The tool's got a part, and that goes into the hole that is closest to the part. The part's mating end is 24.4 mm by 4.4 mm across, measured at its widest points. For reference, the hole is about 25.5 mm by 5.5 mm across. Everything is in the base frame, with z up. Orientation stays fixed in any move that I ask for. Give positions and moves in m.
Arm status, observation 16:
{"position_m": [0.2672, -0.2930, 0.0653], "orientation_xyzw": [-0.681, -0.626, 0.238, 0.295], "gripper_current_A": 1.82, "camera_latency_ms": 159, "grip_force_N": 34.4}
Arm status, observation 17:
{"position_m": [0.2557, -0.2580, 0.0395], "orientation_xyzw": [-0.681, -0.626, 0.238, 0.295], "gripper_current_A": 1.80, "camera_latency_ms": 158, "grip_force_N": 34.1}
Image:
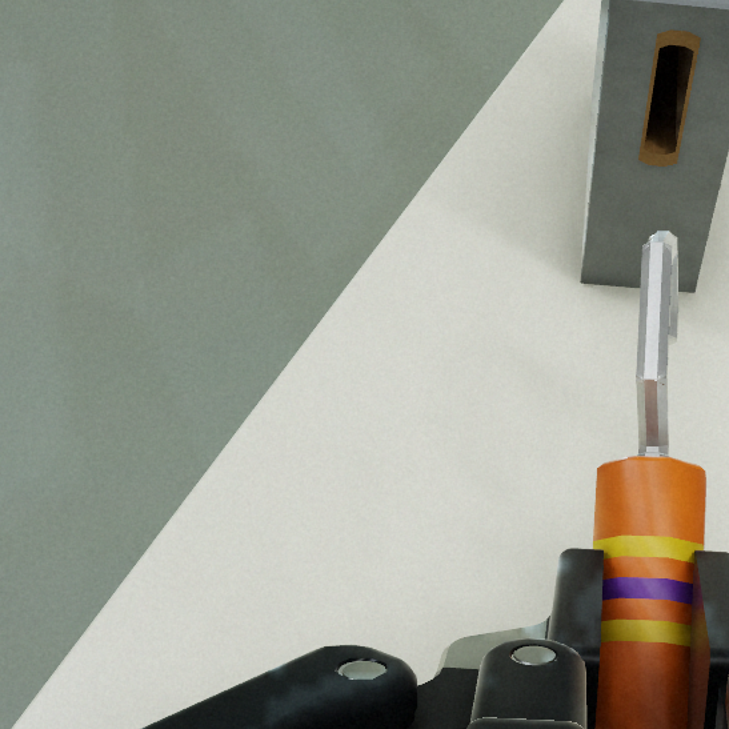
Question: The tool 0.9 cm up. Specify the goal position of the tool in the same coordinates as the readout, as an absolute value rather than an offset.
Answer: [0.2557, -0.2580, 0.0485]

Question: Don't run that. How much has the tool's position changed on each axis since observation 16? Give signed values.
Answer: [-0.0115, 0.0350, -0.0258]
